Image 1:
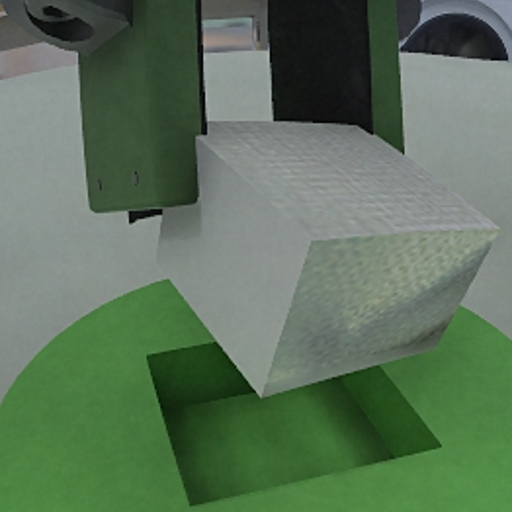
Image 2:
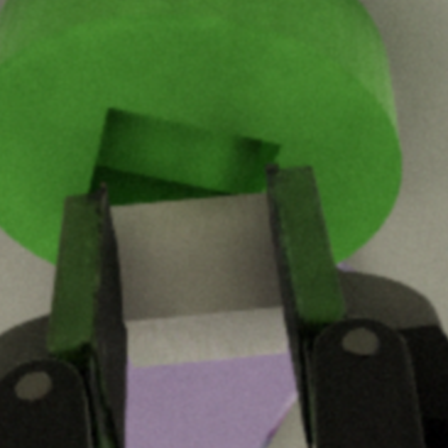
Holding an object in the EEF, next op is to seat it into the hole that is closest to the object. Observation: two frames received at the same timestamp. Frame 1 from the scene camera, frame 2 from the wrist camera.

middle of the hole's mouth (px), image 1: [280, 396]
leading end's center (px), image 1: [296, 302]
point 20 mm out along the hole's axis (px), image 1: [280, 272]
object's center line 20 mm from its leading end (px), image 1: [342, 173]
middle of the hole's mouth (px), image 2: [178, 179]
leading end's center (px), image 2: [194, 229]
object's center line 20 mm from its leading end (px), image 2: [204, 337]
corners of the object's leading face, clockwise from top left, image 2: [109, 206], [275, 191], [269, 248], [121, 262]
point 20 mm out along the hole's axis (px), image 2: [171, 265]
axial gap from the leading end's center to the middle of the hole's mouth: 13 mm
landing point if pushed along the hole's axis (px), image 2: [197, 173]
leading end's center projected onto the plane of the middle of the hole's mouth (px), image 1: [295, 379]

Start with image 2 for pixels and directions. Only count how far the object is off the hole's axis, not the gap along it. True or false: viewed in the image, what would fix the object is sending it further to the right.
False

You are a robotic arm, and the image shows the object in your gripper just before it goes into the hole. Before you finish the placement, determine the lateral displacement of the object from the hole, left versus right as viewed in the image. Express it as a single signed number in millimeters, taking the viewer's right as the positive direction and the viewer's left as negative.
+4 mm

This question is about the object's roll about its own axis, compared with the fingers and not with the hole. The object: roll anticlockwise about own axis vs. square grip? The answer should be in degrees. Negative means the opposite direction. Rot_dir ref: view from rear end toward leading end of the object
-3

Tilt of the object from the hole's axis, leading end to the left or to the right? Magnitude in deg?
left, 9 degrees

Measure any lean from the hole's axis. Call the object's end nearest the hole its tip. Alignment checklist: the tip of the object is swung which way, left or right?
left

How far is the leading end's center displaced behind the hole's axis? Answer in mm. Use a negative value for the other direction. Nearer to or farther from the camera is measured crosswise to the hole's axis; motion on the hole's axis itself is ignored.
-2

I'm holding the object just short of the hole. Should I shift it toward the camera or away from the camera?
I should shift it away from the camera.

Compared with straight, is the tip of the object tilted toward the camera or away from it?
The tip is tilted 13° toward the camera.

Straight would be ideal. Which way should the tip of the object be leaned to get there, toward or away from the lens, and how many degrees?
Away from the lens, 13°

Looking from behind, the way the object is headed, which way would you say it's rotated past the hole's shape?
Counterclockwise.

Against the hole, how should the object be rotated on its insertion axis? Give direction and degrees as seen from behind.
Clockwise 16°

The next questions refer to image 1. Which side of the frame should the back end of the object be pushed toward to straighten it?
Left

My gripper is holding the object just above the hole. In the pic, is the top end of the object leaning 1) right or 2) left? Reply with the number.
1
